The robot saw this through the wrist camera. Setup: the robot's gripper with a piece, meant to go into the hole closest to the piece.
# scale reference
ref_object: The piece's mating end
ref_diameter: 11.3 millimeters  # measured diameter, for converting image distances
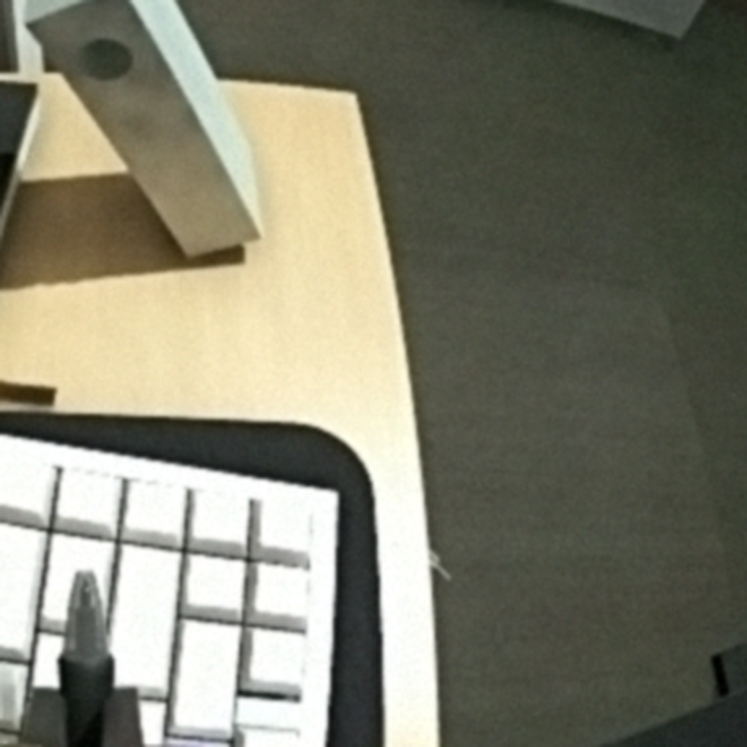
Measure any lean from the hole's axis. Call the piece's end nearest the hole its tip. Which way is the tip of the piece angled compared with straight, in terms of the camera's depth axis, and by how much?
Toward the camera, 25°
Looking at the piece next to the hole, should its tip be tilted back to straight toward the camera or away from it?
Its tip should be tilted back away from the camera.
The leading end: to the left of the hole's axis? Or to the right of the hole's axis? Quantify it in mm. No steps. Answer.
2.5 mm left
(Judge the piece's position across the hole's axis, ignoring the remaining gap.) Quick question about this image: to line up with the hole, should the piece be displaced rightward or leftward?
It should be displaced rightward.
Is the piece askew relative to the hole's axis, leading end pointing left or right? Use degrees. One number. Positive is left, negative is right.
2
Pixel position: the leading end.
(85, 571)
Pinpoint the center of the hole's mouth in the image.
(104, 60)
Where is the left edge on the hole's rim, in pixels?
(76, 59)
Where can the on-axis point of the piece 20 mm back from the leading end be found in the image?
(86, 669)
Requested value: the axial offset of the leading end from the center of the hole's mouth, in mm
148.5
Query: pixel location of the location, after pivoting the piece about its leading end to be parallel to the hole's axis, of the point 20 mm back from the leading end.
(83, 673)
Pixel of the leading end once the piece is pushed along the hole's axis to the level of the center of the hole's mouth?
(96, 59)
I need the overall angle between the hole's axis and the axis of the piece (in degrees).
25
